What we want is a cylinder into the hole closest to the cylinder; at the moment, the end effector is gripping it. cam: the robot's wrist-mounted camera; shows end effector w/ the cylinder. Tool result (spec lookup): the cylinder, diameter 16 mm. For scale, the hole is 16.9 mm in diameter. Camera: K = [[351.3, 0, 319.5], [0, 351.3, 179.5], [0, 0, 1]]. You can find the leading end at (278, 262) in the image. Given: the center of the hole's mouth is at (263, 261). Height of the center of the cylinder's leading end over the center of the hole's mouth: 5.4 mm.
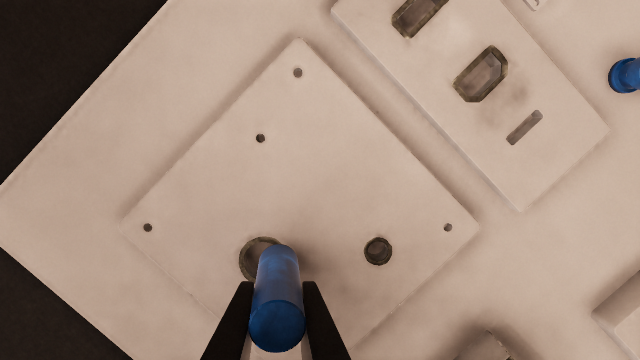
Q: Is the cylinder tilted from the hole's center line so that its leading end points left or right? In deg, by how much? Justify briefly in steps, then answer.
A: Leading end at (278, 262)
30 mm back along its center line: (278, 295)
If it were straight, that would be at (269, 295)
The difference has a component of 8.4 px right
At about 3.04 px/mm, that's 8.4 / 3.04 = 2.8 mm
Its back end leans asin(2.8 / 30) = 5° that way, so its leading end points left
=> Left, 5°

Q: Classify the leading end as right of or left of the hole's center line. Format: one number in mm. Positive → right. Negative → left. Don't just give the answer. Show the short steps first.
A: Leading end at (278, 262), hole at (263, 261)
Gap along the axis ≈ 5.4 mm
Pushed straight in, it lands at (279, 257)
Its miss has a component of 14.5 px right
Scale that way ≈ 2.34 px/mm
Offset = 14.5 / 2.34 = 6.2 mm
=> 6.2

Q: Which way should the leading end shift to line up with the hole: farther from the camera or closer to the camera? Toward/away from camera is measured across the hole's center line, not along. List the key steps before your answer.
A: Leading end at (278, 262), hole at (263, 261)
Gap along the axis ≈ 5.4 mm
Pushed straight in, it lands at (279, 257)
Its miss has a component of 8.6 px closer to the camera
Scale that way ≈ 2.24 px/mm
Offset = 8.6 / 2.24 = 3.8 mm
=> Farther

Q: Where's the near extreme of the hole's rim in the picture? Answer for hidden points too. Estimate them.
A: (269, 242)

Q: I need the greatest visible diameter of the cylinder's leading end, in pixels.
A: 39 px

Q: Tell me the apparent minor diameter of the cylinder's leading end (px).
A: 37 px

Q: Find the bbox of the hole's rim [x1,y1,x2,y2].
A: [243, 242, 283, 280]

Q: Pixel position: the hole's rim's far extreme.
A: (257, 279)

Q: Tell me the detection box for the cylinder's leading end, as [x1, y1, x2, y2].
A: [259, 243, 297, 280]

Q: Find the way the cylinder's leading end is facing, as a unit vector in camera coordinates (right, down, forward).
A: [-0.11, -0.14, 0.98]

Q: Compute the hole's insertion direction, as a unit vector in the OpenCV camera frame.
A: [-0.02, -0.14, 0.99]
